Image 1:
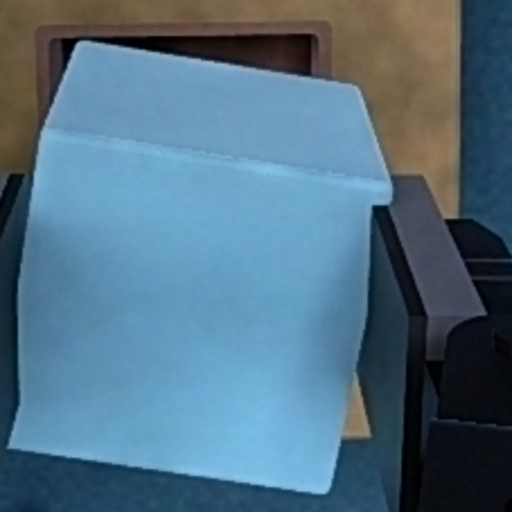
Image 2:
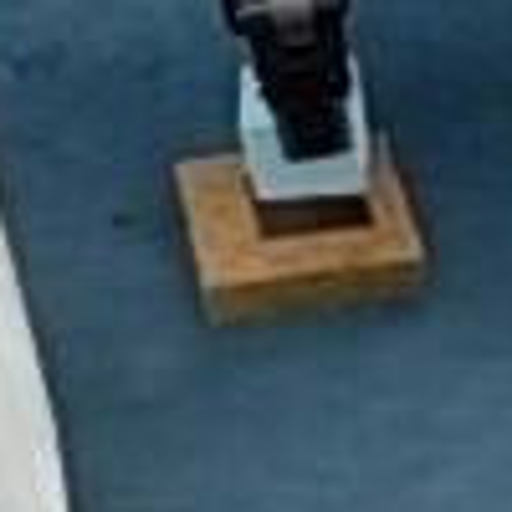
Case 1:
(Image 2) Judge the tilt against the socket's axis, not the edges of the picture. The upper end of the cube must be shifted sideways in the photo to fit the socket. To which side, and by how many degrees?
Right, 5°

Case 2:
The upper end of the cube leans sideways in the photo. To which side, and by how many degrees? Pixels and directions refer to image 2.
Left, 5°

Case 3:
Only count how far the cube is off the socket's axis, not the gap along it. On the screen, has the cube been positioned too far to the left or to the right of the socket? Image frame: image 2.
It has been positioned too far to the right.

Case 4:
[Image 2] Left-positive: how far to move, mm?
1.7 mm

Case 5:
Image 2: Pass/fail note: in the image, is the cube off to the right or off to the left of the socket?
Off to the right

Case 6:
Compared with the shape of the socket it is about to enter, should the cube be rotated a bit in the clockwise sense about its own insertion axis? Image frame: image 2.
No

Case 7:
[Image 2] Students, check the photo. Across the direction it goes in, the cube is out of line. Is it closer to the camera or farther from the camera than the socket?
Closer

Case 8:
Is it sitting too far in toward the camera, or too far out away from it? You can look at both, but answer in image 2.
Too far in toward the camera
